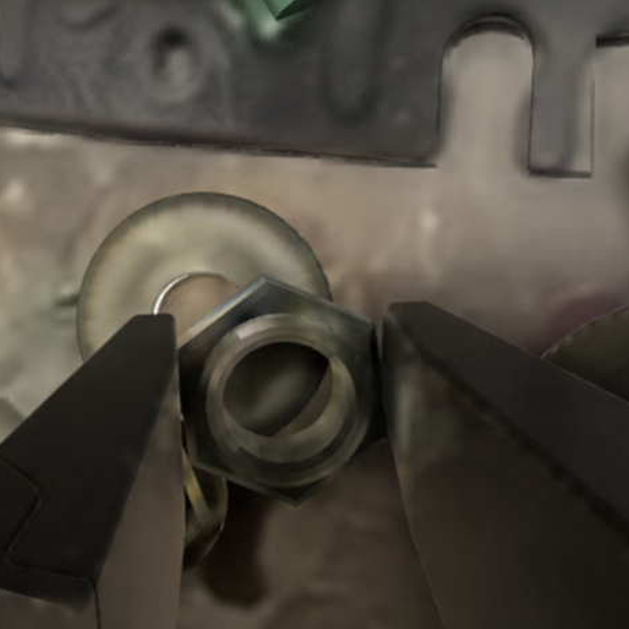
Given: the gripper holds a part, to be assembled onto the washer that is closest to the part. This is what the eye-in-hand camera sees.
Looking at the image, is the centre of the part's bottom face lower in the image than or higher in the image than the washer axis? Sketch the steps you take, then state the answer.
Leading end at (275,381), washer at (201,323)
Gap along the axis ≈ 5.3 mm
Pushed straight on, it lands at (281,374)
Its miss has a component of 49.2 px toward the bottom of the picture
Scale that way ≈ 9.01 px/mm
Offset = 49.2 / 9.01 = 5.5 mm
Answer: lower
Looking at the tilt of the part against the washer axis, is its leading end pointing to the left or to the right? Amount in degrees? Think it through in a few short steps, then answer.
Leading end at (275,381)
10 mm back along its center line: (284,403)
If it were straight, that would be at (264,396)
The difference has a component of 20.5 px to the right
At about 10.38 px/mm, that's 20.5 / 10.38 = 2.0 mm
Its tail end leans asin(2.0 / 10) = 12° that way, so its leading end points to the left
Answer: left, 12°
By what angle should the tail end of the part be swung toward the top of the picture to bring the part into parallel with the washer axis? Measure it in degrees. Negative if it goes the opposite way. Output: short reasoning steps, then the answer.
Leading end at (275,381)
10 mm back along its center line: (284,403)
If it were straight, that would be at (264,396)
The difference has a component of 6.2 px toward the bottom of the picture
At about 10.29 px/mm, that's 6.2 / 10.29 = 0.6 mm
Its tail end leans asin(0.6 / 10) = 3° that way, so its leading end points toward the top of the picture
Answer: +3
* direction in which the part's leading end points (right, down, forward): [0.03, -0.13, 0.99]
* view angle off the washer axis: 12°
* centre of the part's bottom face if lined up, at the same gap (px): (192,328)
